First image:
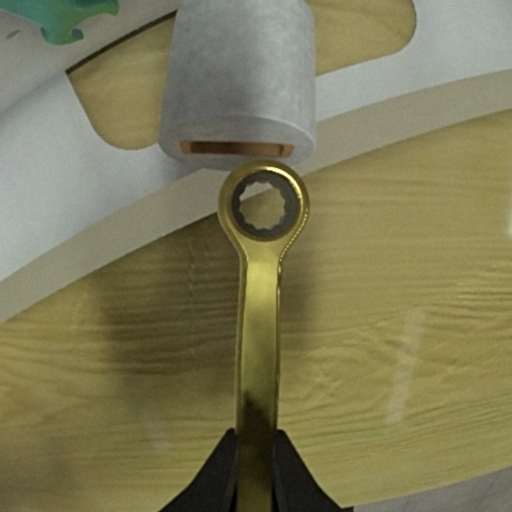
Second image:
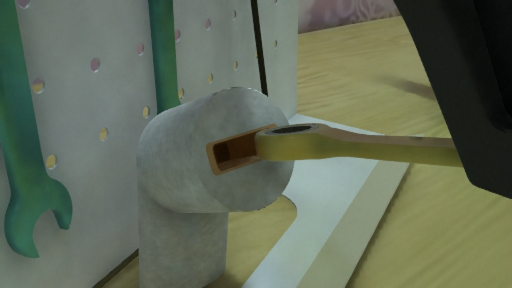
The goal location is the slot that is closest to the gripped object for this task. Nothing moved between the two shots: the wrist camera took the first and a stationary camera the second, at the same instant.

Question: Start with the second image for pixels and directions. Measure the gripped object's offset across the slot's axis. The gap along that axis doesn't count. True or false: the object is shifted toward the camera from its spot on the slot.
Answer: False
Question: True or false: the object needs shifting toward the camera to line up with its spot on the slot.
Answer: True
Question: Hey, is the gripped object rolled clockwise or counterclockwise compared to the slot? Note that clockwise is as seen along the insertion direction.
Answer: Clockwise
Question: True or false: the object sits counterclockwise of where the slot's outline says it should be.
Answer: False.
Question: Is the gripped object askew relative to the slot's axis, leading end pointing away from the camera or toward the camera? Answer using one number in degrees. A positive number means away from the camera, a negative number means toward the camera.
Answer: -1
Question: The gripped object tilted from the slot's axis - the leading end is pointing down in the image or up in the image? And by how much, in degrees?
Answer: Up, 9 degrees
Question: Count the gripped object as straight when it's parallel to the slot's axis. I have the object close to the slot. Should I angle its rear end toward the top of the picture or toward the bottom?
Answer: Top
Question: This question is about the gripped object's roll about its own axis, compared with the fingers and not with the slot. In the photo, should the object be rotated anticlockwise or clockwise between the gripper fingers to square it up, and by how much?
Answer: It should be rotated 7° anticlockwise between the fingers.
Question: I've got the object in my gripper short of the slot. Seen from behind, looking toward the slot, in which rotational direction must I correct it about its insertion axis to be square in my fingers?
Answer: Counter-clockwise
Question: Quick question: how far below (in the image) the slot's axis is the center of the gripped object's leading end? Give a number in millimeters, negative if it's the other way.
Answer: -1.3
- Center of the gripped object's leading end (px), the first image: [264, 160]
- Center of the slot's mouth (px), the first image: [236, 148]
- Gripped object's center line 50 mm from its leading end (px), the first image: [257, 363]
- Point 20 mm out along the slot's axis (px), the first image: [232, 228]
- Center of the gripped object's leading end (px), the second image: [269, 139]
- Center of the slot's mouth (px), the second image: [246, 148]
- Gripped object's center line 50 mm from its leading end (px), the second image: [403, 148]
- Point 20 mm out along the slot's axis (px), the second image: [286, 141]
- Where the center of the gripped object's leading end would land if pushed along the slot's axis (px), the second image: [263, 140]
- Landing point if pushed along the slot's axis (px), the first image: [265, 148]
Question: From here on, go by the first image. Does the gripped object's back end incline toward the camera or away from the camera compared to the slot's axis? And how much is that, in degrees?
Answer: Away, 9 degrees
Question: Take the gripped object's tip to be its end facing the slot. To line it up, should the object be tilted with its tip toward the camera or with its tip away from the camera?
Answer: Tilt it 9° with its tip away from the camera.
